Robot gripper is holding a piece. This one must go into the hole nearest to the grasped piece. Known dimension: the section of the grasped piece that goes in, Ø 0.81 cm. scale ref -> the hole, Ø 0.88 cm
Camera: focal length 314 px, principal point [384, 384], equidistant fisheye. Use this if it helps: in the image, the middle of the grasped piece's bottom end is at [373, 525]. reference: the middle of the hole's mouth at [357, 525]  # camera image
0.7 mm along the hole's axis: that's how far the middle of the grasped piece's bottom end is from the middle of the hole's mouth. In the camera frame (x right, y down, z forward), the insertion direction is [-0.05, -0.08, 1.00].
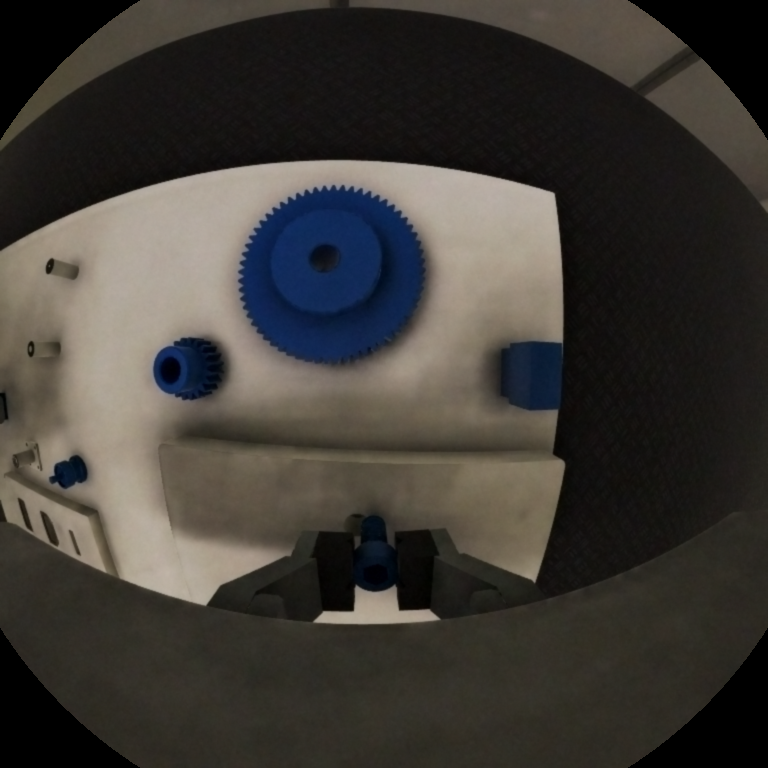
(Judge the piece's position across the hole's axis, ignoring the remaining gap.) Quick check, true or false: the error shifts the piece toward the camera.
True
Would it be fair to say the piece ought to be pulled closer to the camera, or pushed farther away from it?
pushed
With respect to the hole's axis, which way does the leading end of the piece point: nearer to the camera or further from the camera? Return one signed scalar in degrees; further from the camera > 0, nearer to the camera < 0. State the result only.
1
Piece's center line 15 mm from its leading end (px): [374, 549]
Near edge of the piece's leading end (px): [373, 514]
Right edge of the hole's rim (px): [370, 525]
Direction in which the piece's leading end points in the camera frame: [-0.05, -0.06, 1.00]
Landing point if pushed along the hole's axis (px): [373, 524]
